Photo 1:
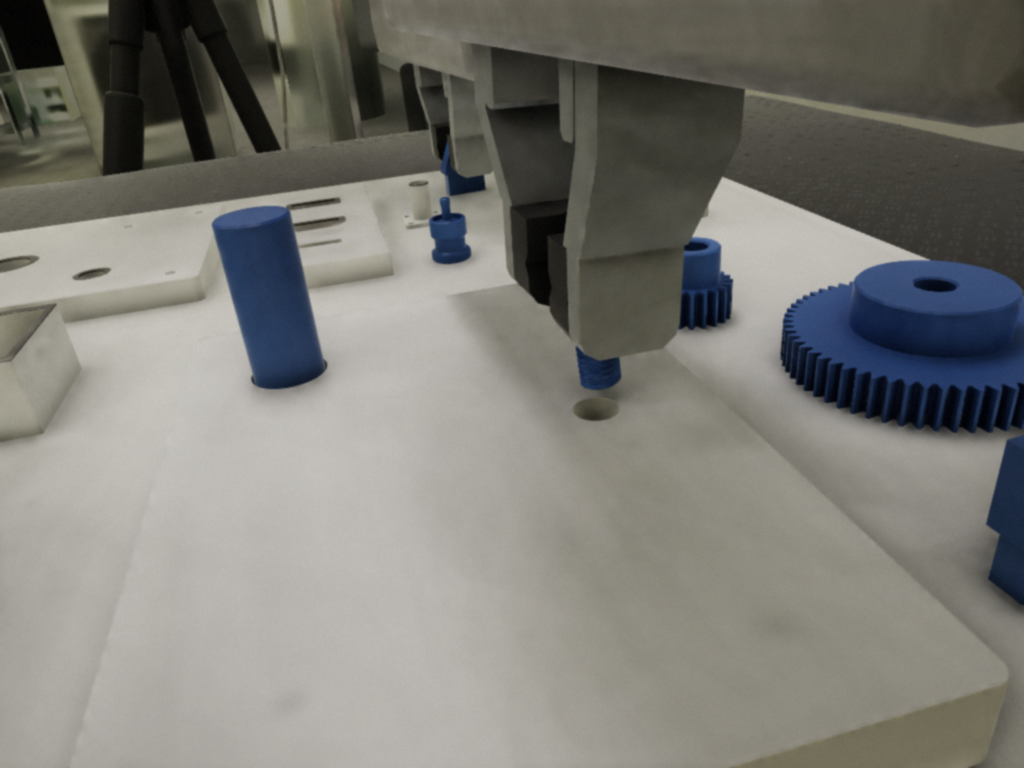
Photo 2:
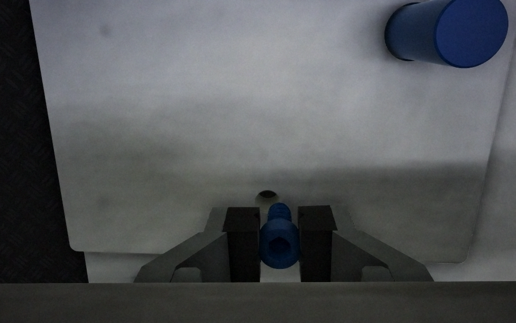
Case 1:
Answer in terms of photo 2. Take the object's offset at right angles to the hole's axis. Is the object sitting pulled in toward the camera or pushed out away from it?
Pushed out away from the camera, 3 mm.
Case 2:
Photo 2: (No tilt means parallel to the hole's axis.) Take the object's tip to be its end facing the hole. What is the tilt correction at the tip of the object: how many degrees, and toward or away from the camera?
5° toward the camera
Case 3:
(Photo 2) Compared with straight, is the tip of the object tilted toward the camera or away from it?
The tip is tilted 5° away from the camera.
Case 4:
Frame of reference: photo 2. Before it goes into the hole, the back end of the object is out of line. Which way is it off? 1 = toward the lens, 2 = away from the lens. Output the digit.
1
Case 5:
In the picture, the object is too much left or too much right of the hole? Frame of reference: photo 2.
Too much right
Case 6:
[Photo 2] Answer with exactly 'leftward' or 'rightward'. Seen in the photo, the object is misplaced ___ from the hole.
rightward
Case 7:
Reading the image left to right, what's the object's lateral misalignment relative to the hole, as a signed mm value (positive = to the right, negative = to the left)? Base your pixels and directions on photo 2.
+4 mm
